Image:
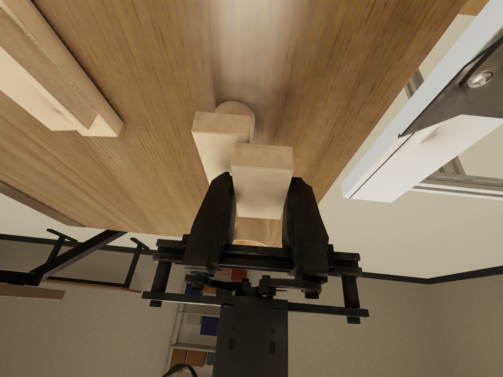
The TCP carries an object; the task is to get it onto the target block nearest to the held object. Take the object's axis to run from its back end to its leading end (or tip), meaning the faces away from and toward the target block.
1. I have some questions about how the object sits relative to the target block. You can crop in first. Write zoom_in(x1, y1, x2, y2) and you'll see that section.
zoom_in(160, 50, 400, 290)
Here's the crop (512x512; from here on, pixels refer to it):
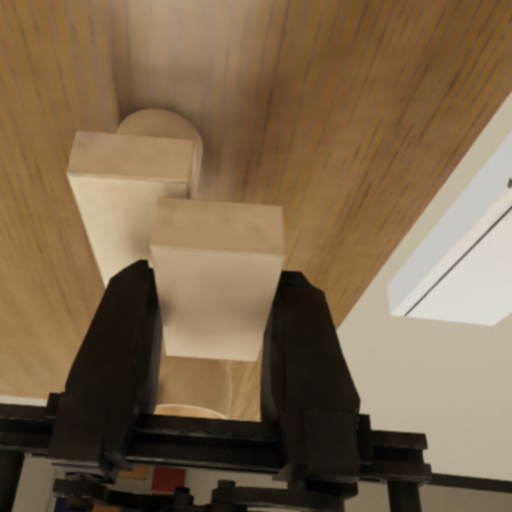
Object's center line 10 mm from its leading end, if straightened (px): (213, 302)
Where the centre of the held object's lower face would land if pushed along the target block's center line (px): (217, 259)
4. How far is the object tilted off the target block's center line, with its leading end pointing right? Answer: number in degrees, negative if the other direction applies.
-1
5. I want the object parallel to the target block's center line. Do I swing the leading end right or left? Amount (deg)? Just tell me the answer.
Right, 1°
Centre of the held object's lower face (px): (216, 271)
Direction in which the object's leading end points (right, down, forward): [0.08, -0.86, 0.50]
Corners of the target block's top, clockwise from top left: (61, 172), (192, 179), (196, 304), (107, 297)
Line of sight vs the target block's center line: 57°
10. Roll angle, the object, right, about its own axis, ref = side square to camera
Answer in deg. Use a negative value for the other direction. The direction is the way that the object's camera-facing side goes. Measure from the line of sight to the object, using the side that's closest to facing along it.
0
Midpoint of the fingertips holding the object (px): (215, 283)
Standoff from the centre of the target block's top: 4 mm
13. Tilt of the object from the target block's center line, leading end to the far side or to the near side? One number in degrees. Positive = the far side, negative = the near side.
+1
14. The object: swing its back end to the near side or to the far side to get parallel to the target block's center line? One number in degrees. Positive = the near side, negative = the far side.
-1
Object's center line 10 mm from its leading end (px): (214, 302)
